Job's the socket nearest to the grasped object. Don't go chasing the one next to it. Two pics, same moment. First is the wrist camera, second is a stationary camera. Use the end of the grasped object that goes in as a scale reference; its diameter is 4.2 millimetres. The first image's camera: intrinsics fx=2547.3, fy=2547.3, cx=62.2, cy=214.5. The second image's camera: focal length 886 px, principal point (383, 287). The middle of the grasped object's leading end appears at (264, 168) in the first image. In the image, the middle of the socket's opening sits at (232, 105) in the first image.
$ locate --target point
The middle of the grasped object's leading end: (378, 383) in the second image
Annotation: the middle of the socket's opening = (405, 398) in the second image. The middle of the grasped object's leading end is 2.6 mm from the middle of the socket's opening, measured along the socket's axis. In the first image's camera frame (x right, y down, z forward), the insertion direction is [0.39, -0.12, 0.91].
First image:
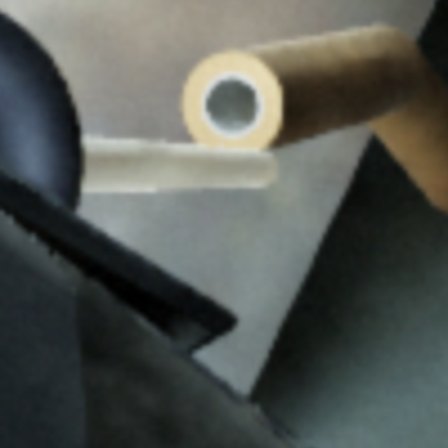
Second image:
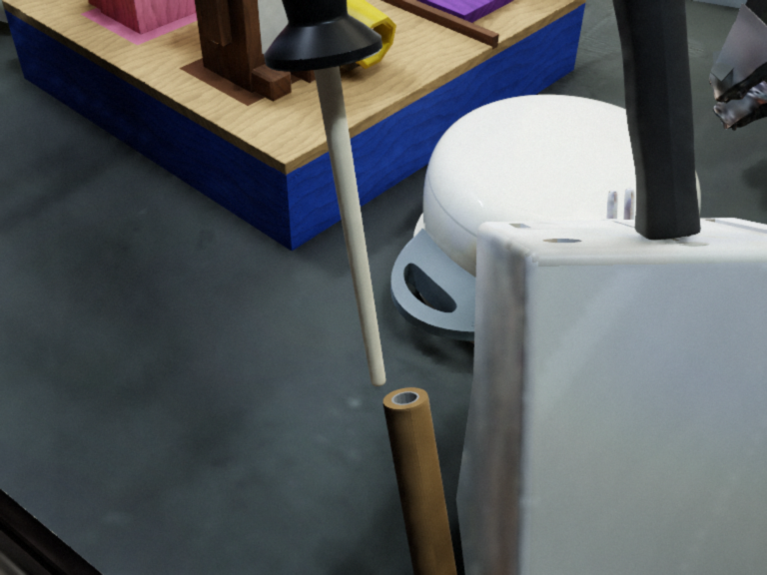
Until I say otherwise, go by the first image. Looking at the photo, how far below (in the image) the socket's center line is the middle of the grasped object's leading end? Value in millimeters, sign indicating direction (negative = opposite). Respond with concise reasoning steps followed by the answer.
Leading end at (264, 168), socket at (232, 105)
Gap along the axis ≈ 2.6 mm
Pushed straight in, it lands at (272, 165)
Its miss has a component of 68.8 px toward the bottom of the picture
Scale that way ≈ 9.97 px/mm
Offset = 68.8 / 9.97 = 6.9 mm
Final answer: 6.9
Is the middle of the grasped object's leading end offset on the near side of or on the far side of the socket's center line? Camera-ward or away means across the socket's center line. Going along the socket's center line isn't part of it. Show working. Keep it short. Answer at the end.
The first image: leading end at (264, 168), socket at (232, 105)
The second image: leading end at (378, 383), socket at (405, 398)
Let g be the gap along the axis, d the offset away from the first image's camera, and s the offset downward in the first image
s ≈ 6.9 mm
In the first image it looks -1.7 mm out along the axis: 0.34 g + 0.94 d - 0.04 s = -1.7
In the second image it looks 4.4 mm out along the axis: 0.89 g + 0.24 d + 0.39 s = 4.4
Solving: g = 2.6 mm, d = -2.4 mm
Final answer: near side
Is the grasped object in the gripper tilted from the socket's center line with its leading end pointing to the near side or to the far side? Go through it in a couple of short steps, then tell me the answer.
Leading end at (264, 168)
50 mm back along its center line: (77, 164)
If it were straight, that would be at (69, 229)
The difference has a component of 23.9 px to the near side
At about 11.29 px/mm, that's 23.9 / 11.29 = 2.1 mm
Its tail end leans asin(2.1 / 50) = 2° that way, so its leading end points to the far side
Final answer: far side
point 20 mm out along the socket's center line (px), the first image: (161, 122)
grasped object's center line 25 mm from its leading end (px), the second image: (363, 291)
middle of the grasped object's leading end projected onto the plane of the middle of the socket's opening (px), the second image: (380, 393)
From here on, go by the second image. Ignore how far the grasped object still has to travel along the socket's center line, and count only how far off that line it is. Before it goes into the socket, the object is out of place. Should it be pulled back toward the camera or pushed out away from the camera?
Pulled back
